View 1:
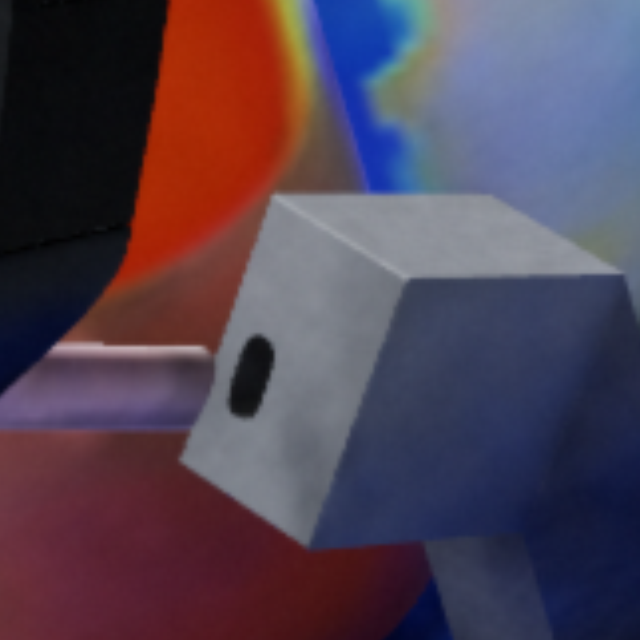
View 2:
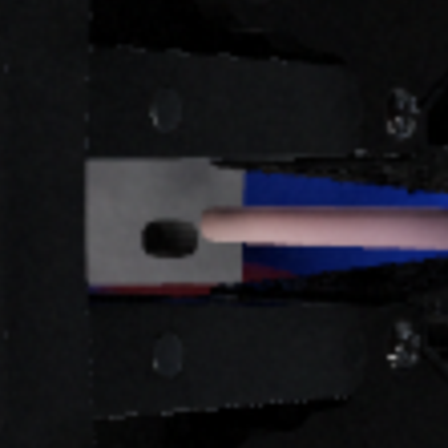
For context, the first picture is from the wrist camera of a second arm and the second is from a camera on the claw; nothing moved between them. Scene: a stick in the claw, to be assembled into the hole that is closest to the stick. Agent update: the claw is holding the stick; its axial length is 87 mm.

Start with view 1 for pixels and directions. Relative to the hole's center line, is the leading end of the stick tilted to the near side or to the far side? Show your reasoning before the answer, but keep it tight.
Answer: If it were straight, the stick would be seen about 42° from end-on
It's seen about 39° from end-on
Its back end leans 42 - 39 = 3° to the near side, so its leading end points to the far side
So: Far side

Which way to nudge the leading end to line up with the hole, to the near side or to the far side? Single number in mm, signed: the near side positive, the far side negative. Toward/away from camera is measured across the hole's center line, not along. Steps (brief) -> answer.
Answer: View 1: leading end at (200, 389), hole at (251, 377)
View 2: leading end at (222, 223), hole at (170, 239)
Let g be the gap along the axis, d the offset away from view 1's camera, and s the offset downward in view 1
s ≈ 1.3 mm
In view 1 it looks 7.4 mm out along the axis: 0.66 g + 0.75 d = 7.4
In view 2 it looks -3.2 mm across the axis (down is positive): 0.86 d - 0.51 s = -3.2
Solving: g = 14.6 mm, d = -2.9 mm
So: -2.9
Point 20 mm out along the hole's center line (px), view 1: (159, 381)
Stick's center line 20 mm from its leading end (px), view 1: (110, 388)
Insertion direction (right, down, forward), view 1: [0.71, -0.17, 0.69]
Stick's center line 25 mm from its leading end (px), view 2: (317, 226)
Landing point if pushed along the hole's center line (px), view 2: (169, 219)
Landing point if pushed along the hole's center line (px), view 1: (267, 386)
